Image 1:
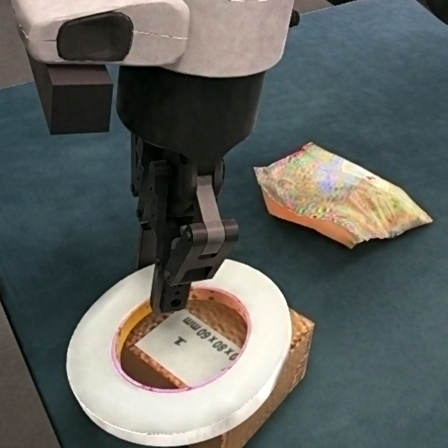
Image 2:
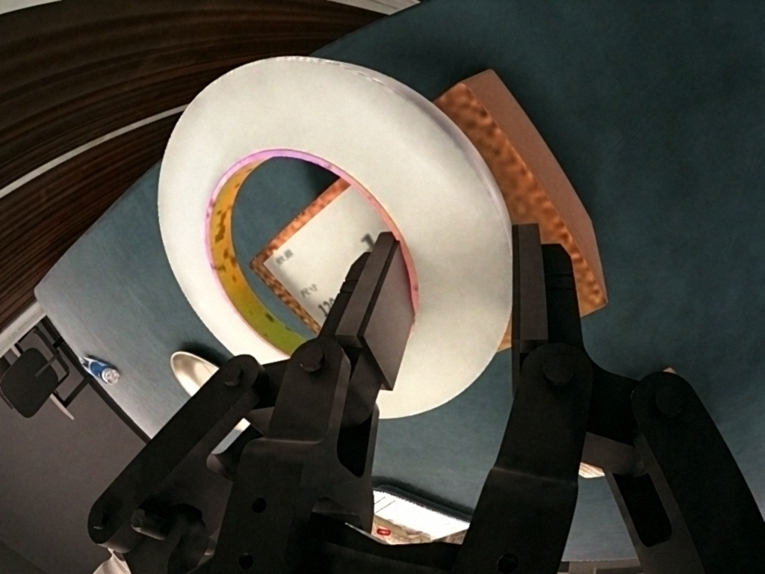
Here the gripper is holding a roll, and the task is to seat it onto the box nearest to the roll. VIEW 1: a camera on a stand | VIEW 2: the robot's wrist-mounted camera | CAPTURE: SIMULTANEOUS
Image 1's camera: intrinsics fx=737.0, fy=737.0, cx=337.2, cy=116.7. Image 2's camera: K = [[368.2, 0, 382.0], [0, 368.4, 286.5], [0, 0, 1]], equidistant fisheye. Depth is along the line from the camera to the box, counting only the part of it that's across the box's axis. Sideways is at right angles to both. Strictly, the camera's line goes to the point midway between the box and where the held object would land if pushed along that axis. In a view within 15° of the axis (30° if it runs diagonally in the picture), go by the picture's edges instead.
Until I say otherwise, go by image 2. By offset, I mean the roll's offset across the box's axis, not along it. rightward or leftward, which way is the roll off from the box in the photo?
leftward
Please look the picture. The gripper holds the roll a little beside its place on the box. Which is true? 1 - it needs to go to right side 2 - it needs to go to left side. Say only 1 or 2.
1
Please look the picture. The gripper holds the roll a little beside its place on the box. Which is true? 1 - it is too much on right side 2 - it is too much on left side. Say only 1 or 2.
2
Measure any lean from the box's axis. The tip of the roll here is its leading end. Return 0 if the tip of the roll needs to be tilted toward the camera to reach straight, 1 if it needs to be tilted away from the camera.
0
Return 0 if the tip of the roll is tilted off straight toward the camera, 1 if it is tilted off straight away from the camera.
1
